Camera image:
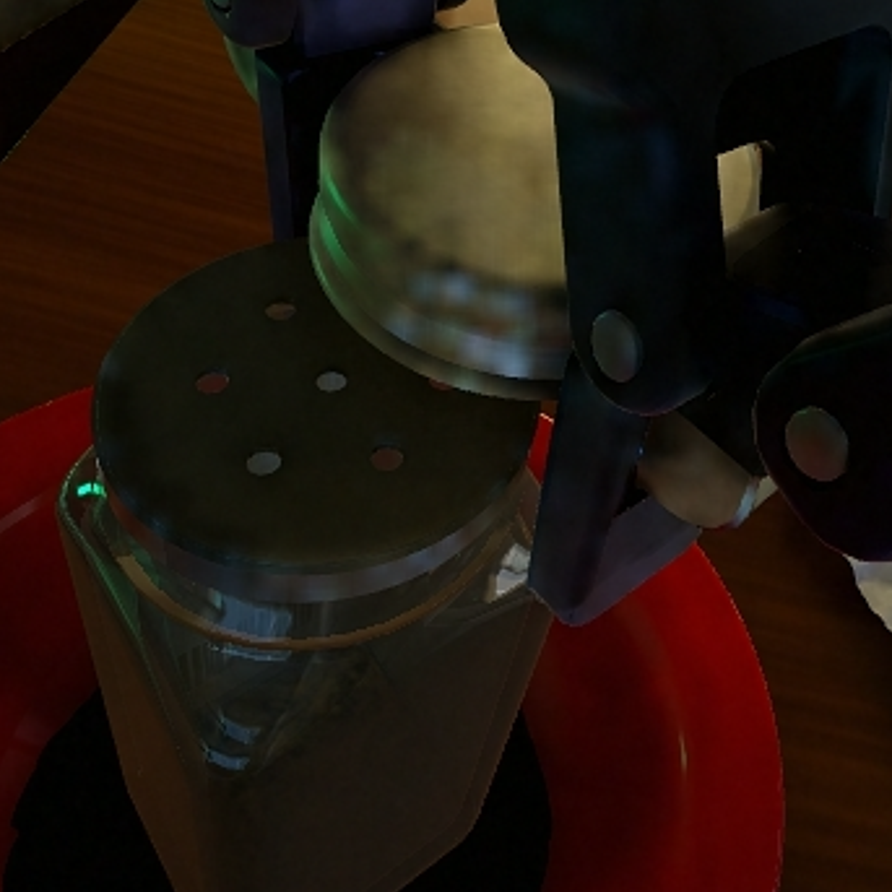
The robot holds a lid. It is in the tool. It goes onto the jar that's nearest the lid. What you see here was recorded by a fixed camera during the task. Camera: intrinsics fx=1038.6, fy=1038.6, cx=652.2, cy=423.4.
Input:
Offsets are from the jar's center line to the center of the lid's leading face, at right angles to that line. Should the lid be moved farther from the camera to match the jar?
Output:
No
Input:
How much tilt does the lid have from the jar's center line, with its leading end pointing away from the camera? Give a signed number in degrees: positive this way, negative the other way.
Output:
0
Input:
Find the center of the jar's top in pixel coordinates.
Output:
(333, 377)
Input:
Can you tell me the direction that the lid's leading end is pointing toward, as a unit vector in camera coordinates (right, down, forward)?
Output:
[-0.20, 0.65, 0.73]
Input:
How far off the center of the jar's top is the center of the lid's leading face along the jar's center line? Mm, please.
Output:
5.6 mm
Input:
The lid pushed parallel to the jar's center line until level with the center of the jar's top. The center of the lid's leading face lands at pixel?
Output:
(527, 275)
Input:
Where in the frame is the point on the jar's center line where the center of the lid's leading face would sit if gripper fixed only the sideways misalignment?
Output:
(332, 335)
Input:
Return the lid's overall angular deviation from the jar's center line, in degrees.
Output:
1
